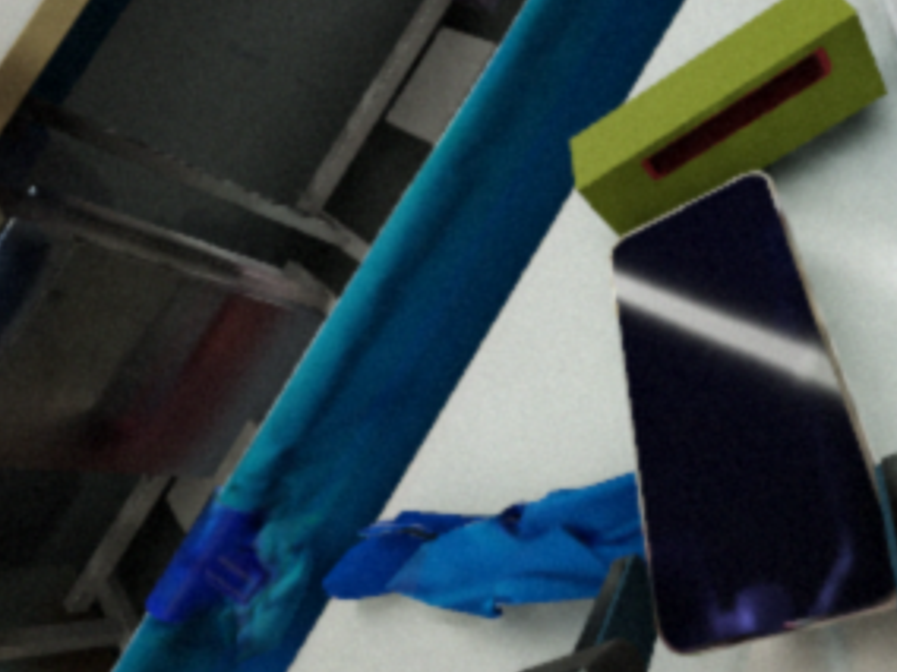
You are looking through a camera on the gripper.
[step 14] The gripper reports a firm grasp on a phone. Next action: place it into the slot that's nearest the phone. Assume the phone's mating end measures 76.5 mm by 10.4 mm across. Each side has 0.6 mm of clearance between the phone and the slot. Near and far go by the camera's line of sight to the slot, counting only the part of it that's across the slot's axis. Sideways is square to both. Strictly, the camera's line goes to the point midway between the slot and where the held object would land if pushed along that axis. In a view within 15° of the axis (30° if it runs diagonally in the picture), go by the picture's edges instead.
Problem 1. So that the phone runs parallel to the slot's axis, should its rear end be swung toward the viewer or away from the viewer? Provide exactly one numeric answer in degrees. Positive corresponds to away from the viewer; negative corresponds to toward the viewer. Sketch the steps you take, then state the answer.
Leading end at x=686, y=210
50 mm back along its center line: x=710, y=309
If it were straight, that would be at x=713, y=292
The difference has a component of 16.5 px away from the viewer
At about 1.9 px/mm, that's 16.5 / 1.9 = 8.7 mm
Its rear end leans asin(8.7 / 50) = 10° that way, so its leading end points toward the viewer
Answer: -10

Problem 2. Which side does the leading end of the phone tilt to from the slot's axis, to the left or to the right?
Right

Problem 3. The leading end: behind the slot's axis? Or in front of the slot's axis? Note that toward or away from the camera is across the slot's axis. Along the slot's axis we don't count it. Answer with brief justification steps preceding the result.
Leading end at x=686, y=210, slot at x=734, y=118
Gap along the axis ≈ 14.8 mm
Pushed straight in, it lands at x=680, y=190
Its miss has a component of 45.2 px away from the viewer
Scale that way ≈ 2.01 px/mm
Offset = 45.2 / 2.01 = 22.5 mm
Answer: Behind

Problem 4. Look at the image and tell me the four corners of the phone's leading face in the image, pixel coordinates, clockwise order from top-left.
x=613, y=238, x=754, y=167, x=763, y=181, x=626, y=250

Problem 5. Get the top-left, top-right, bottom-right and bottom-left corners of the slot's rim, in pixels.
x=646, y=159, x=815, y=51, x=826, y=75, x=661, y=178

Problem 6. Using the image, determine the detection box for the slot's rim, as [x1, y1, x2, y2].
[646, 51, 826, 178]

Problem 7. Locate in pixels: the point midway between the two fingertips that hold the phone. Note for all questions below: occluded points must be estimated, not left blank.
x=761, y=537
